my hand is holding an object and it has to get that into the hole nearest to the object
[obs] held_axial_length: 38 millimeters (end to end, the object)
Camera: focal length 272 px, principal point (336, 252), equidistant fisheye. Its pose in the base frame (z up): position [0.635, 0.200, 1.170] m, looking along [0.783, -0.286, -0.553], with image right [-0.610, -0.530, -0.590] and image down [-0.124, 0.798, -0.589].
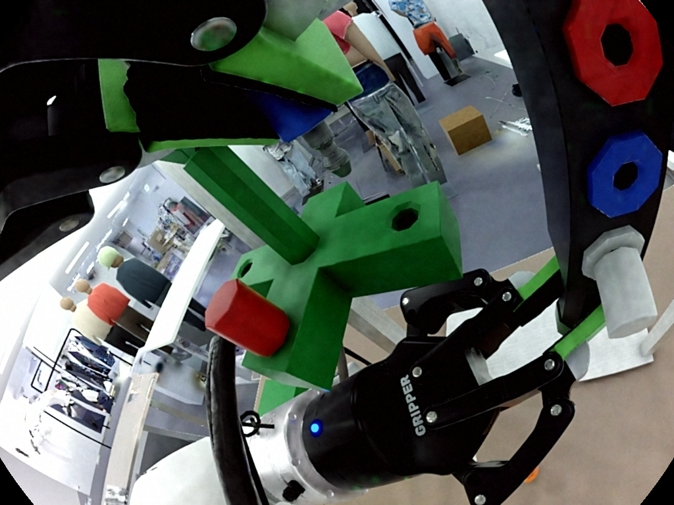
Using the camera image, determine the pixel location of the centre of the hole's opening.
(402, 216)
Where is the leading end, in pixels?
(346, 173)
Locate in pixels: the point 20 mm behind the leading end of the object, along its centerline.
(302, 114)
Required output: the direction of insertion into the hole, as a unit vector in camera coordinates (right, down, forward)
[0.59, 0.59, 0.55]
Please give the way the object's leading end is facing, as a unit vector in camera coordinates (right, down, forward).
[0.54, 0.62, 0.56]
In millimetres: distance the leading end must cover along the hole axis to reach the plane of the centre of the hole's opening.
20.8 mm
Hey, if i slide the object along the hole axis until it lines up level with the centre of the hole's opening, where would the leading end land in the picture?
(384, 223)
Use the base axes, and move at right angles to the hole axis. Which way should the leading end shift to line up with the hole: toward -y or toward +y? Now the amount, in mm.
-y, 3.3 mm
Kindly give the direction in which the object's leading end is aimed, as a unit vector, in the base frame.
[0.03, 0.05, -1.00]
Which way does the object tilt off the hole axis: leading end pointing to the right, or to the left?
left
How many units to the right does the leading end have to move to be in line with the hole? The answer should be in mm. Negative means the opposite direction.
+5.8
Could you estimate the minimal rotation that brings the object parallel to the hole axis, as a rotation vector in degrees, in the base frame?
[-3, 2, 0]
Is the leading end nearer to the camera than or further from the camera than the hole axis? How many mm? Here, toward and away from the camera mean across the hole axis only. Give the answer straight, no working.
further, 2.4 mm
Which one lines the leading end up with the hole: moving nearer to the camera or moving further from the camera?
nearer
